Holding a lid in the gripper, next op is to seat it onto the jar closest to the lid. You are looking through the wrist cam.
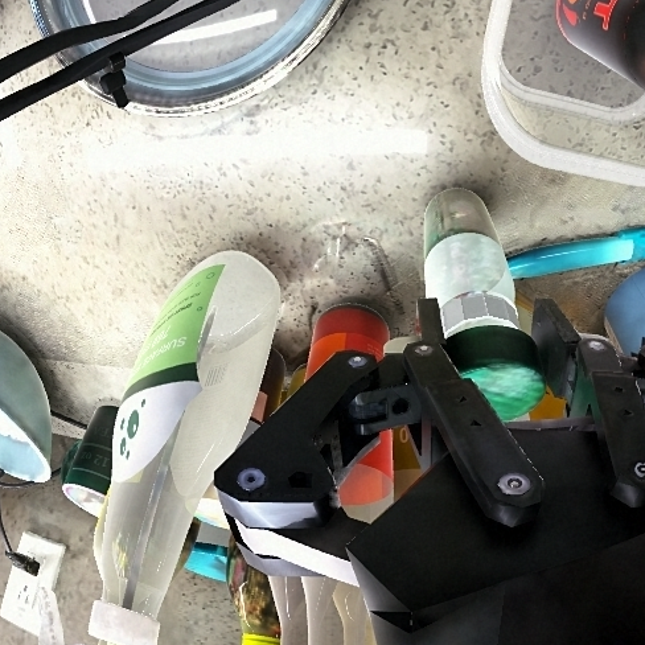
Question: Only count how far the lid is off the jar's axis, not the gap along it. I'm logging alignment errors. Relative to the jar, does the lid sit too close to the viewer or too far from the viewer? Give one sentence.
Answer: It sits too close to the viewer.
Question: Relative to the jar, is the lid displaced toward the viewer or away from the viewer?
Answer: Toward the viewer
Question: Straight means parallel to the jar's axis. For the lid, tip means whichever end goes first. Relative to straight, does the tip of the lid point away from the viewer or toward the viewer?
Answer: toward
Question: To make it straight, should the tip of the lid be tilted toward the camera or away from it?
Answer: The tip should be tilted 4° away from the camera.
